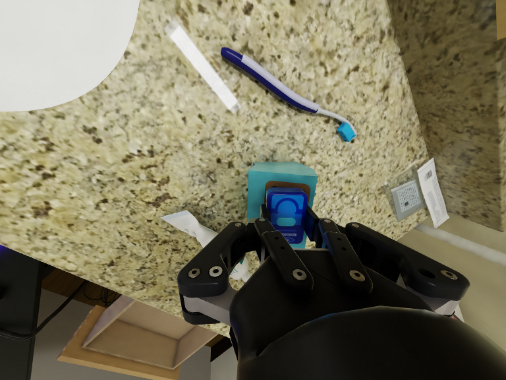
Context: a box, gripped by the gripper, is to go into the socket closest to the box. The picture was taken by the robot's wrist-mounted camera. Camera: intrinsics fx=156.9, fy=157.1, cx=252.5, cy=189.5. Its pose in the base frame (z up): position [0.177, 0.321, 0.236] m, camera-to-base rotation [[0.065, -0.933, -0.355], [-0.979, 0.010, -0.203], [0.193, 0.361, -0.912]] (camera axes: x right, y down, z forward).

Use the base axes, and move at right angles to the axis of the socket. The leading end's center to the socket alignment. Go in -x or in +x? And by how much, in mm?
2.6 mm -x

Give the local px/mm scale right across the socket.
0.9

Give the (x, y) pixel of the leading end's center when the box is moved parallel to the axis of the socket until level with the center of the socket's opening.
(283, 208)

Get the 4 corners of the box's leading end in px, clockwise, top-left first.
(266, 186), (303, 187), (298, 234), (264, 233)

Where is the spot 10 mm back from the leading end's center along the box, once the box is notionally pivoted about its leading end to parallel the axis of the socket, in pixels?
(282, 216)

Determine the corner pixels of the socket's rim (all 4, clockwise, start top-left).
(269, 185), (306, 189), (299, 235), (265, 229)

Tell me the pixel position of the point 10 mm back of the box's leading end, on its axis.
(284, 216)

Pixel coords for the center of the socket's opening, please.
(284, 211)

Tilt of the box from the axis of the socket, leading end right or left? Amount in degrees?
11° left

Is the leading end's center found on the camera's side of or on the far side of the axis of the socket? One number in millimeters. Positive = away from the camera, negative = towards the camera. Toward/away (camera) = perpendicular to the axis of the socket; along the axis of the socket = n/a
-2.6

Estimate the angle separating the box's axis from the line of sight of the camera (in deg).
26

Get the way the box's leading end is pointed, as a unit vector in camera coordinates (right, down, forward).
[0.04, -0.29, 0.96]

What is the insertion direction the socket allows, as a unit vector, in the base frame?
[0.00, -0.42, -0.91]

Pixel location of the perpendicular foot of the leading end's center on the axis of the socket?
(284, 214)

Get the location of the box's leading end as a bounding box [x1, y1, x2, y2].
[264, 186, 303, 234]

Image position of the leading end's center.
(283, 211)

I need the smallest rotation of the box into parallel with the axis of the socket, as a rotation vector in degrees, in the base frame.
[-11, -3, 2]

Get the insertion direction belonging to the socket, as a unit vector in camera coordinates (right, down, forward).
[0.23, -0.33, 0.91]

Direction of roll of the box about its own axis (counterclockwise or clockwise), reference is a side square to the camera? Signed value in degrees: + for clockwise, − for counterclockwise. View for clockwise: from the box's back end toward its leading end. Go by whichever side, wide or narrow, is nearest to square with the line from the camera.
21

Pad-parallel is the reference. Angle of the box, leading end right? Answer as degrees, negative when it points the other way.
2

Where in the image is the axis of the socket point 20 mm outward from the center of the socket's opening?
(283, 220)
